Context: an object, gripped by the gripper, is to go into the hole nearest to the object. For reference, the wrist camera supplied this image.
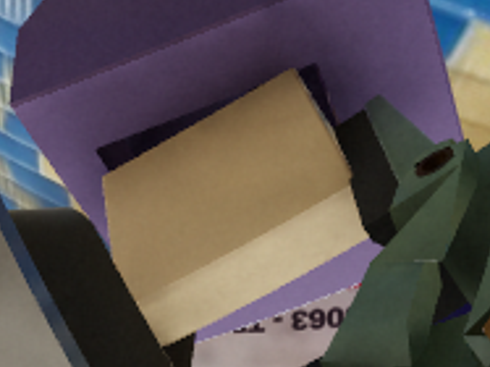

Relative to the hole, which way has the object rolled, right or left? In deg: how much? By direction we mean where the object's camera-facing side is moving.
left, 8°
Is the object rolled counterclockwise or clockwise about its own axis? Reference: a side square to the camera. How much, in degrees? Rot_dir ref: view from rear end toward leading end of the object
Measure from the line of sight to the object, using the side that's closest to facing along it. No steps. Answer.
counterclockwise, 14°
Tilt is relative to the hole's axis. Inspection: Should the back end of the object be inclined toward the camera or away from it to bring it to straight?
The back end should be inclined 3° away from the camera.
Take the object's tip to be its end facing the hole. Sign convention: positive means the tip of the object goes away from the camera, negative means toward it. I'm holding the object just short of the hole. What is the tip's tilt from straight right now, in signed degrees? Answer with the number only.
3
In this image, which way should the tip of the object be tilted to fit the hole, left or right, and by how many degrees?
Right, 3 degrees
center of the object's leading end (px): (248,192)
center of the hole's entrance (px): (244,184)
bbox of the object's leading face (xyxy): [100, 66, 378, 295]
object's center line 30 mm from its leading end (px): (282,285)
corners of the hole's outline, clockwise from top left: (94,149), (316,62), (373,210), (185,282)
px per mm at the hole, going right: 4.4
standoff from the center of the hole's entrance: 2.8 mm
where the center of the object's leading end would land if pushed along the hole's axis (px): (246,184)
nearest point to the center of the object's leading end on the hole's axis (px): (246,193)
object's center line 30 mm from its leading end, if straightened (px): (275,292)
